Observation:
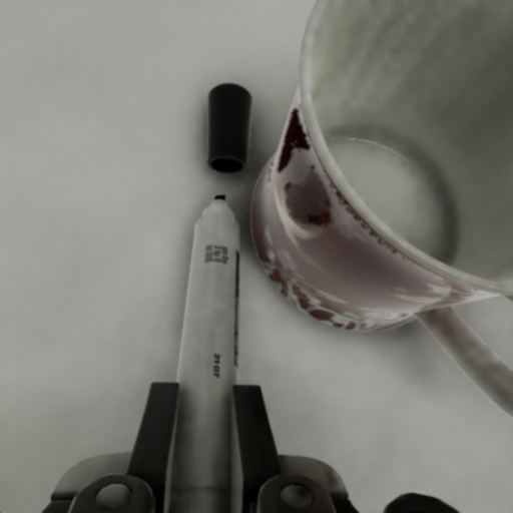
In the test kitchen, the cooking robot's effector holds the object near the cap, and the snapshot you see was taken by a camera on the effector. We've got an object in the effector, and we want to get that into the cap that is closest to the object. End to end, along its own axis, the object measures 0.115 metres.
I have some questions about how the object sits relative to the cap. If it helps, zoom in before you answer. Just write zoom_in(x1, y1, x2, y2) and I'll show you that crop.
zoom_in(150, 150, 290, 290)
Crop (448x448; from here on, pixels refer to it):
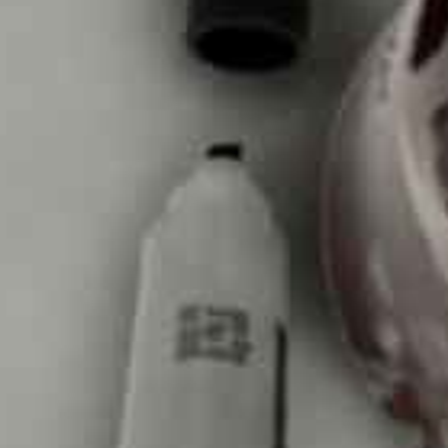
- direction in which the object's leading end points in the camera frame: [-0.02, -0.73, 0.68]
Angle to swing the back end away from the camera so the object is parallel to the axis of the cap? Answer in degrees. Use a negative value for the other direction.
29
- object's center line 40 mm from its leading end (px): (212, 388)
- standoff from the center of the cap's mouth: 13.9 mm
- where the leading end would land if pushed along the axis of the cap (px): (233, 47)
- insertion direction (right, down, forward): [0.04, -0.97, 0.25]
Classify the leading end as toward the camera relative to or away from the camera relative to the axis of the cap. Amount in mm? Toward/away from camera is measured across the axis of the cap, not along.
away, 0.2 mm
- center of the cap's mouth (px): (247, 47)
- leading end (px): (227, 148)
